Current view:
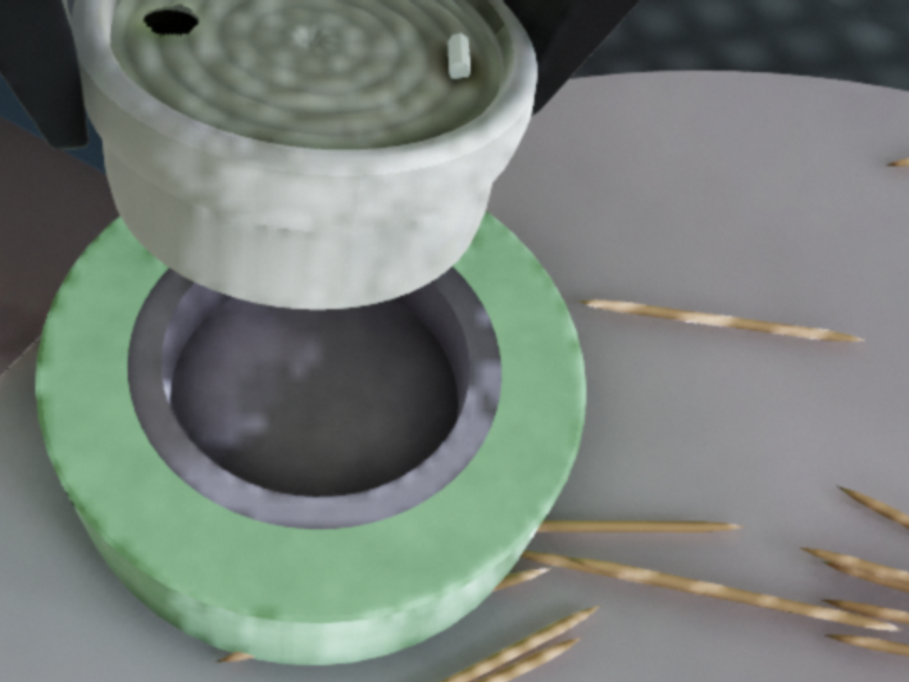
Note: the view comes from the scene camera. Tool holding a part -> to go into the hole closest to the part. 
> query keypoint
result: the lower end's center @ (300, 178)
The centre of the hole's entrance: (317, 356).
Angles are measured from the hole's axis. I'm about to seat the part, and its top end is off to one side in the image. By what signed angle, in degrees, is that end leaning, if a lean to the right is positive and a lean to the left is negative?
2.8°
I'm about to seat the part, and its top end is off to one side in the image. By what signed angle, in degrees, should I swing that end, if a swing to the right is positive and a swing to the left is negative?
-2.8°
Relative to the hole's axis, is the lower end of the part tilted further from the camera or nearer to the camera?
nearer
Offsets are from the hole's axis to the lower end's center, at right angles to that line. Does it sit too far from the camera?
No.
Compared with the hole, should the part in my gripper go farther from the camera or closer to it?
It should go farther from the camera.
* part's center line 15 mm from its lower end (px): (308, 66)
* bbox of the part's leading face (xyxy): [109, 73, 482, 310]
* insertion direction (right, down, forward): [-0.08, 0.42, 0.90]
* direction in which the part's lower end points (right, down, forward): [-0.12, 0.57, 0.81]
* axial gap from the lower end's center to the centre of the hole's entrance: 42 mm
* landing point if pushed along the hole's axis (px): (298, 359)
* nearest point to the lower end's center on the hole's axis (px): (325, 175)
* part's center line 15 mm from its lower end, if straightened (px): (301, 80)
